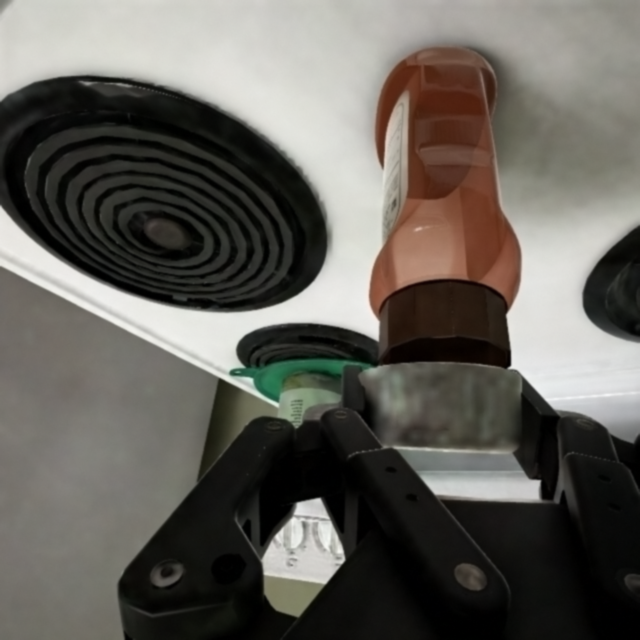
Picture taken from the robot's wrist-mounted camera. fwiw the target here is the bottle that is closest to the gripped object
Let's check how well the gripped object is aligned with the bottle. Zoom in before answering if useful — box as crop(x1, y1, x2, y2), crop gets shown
crop(290, 230, 550, 490)
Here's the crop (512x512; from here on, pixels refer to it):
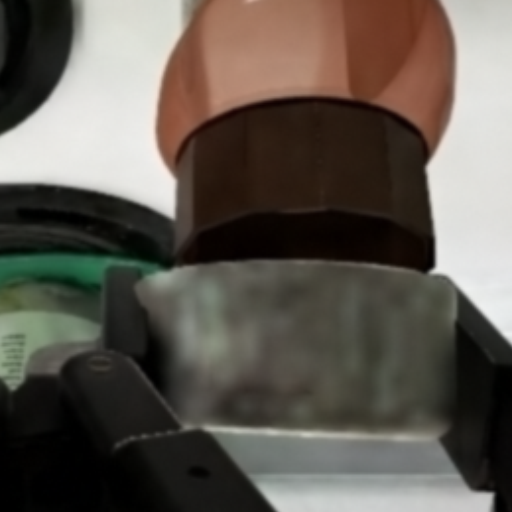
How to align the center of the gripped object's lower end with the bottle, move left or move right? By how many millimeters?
2.8 mm right
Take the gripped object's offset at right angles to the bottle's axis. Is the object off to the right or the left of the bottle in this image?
The left
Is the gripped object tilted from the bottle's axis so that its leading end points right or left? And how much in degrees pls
0.5° right
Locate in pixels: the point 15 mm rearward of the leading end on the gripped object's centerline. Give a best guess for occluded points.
(289, 377)
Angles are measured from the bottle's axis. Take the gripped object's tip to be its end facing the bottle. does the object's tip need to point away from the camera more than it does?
yes
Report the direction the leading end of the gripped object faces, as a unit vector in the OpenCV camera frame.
[0.05, -0.95, 0.30]
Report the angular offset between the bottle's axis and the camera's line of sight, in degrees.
66.6
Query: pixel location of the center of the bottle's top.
(302, 262)
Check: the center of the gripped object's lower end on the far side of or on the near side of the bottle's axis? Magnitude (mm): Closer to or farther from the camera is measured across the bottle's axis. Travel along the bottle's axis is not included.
7.8 mm to the near side
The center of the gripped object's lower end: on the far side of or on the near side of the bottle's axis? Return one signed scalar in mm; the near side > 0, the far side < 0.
7.8
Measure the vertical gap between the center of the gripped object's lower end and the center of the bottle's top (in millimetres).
8.9
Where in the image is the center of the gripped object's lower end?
(287, 291)
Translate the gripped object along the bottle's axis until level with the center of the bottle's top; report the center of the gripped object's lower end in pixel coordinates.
(285, 245)
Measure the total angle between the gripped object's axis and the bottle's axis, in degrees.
11.5
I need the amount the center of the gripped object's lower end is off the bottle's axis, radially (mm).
8.3
